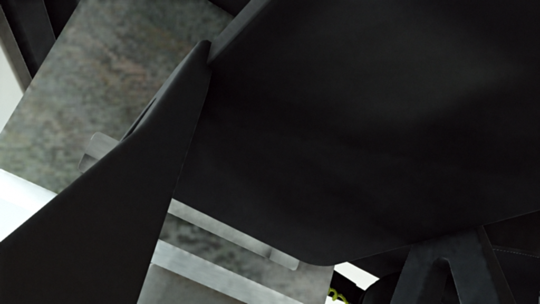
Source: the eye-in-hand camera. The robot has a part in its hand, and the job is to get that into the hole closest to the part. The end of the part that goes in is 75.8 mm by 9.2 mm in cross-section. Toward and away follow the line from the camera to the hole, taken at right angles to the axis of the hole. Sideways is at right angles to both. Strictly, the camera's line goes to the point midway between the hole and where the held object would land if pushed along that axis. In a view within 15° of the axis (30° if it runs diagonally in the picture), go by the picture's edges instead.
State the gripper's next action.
Tilt the part's tail end 6° toward the viewer, pivoting on its leading end. Shift the part 5.1 mm toward the top of the picture. Then guide it straight in.
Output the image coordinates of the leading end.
(225, 210)
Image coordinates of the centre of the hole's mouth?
(201, 204)
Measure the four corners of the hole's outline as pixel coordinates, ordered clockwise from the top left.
(95, 129), (307, 234), (296, 271), (75, 169)
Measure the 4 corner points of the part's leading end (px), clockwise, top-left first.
(131, 148), (314, 241), (308, 266), (119, 174)
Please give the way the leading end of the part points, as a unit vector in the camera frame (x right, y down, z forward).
[-0.52, 0.33, 0.79]
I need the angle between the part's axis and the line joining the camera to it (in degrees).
31°
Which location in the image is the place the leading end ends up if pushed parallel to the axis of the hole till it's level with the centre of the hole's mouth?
(210, 217)
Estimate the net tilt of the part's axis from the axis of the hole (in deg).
6°
